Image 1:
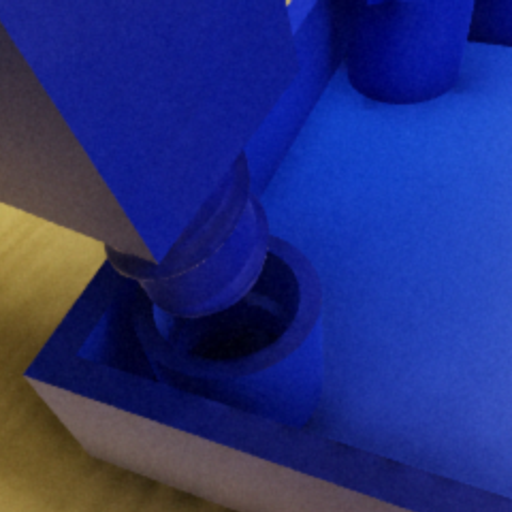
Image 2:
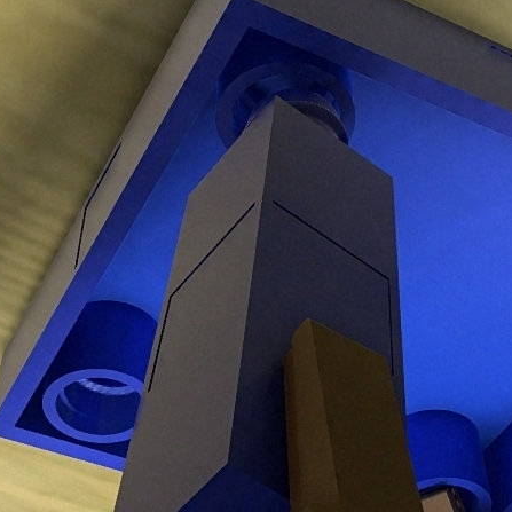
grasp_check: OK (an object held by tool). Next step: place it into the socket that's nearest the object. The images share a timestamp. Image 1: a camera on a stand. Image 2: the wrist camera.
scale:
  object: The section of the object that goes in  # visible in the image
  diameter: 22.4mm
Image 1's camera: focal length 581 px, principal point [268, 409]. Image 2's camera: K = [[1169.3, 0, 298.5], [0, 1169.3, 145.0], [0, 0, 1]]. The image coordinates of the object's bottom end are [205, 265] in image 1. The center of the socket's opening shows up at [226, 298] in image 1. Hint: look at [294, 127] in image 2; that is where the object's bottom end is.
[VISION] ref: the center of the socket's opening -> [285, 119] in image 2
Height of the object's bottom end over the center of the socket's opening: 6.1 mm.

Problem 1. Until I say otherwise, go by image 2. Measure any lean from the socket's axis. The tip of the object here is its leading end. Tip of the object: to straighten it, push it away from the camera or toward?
Toward
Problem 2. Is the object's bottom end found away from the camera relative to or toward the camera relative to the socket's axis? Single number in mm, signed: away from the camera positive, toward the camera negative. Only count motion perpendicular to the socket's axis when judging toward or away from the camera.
-2
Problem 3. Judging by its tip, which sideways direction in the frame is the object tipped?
Right
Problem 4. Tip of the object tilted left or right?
Right
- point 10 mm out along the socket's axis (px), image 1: [216, 254]
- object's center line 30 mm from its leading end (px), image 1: [115, 99]
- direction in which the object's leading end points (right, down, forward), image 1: [0.24, 0.40, 0.88]
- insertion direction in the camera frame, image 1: [0.09, 0.49, 0.87]
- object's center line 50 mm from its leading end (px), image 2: [282, 257]
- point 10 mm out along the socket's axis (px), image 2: [286, 147]
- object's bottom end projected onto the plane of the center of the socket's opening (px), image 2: [293, 111]
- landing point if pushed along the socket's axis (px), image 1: [212, 291]
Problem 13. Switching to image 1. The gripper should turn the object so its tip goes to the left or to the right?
So the tip goes to the left.
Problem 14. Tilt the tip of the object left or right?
Left
